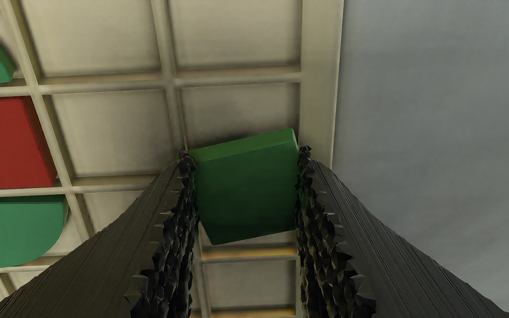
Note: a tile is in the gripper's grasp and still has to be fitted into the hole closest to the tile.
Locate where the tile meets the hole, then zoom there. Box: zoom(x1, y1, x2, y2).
zoom(100, 60, 350, 310)
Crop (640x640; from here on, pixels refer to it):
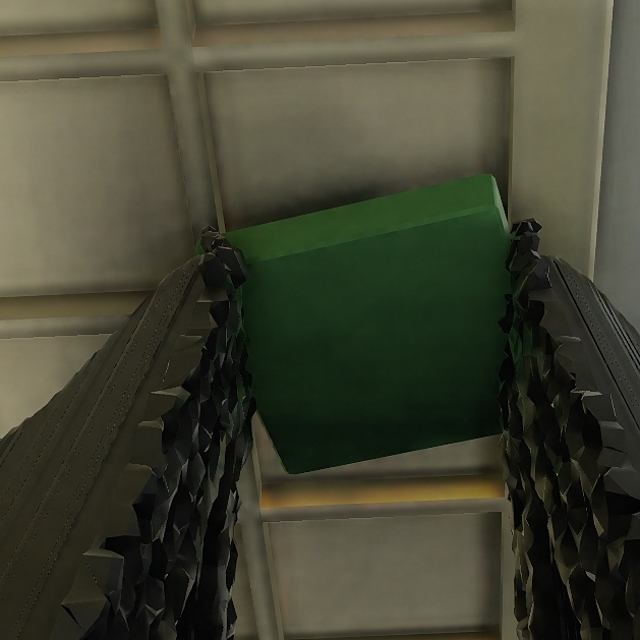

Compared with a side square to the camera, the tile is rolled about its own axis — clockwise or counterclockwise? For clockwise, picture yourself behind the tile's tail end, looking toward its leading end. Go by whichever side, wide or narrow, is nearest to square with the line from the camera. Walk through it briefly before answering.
Across its leading end, its midline runs from (244, 345) to (525, 285)
Square to the camera, that would run from (236, 318) to (528, 314)
So it's rolled about 15° counterclockwise
So: counterclockwise

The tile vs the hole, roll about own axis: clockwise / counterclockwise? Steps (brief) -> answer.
Across its leading end, its midline runs from (244, 345) to (525, 285)
Matched to the hole, that would run from (237, 322) to (528, 310)
So it's rolled about 13° counterclockwise
So: counterclockwise

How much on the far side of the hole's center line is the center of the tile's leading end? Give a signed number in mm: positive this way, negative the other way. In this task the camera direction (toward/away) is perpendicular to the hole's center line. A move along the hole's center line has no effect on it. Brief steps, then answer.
Leading end at (382, 316), hole at (362, 191)
Gap along the axis ≈ 10.2 mm
Pushed straight in, it lands at (381, 243)
Its miss has a component of 52.2 px away from the camera
Scale that way ≈ 8.47 px/mm
Offset = 52.2 / 8.47 = 6.2 mm
So: 6.2

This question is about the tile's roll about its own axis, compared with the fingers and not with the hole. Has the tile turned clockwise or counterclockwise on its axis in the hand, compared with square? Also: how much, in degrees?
16° counterclockwise

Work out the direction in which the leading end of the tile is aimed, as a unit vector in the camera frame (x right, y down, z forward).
[-0.02, -0.63, 0.78]

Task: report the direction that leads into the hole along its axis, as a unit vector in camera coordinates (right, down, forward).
[-0.02, -0.64, 0.77]
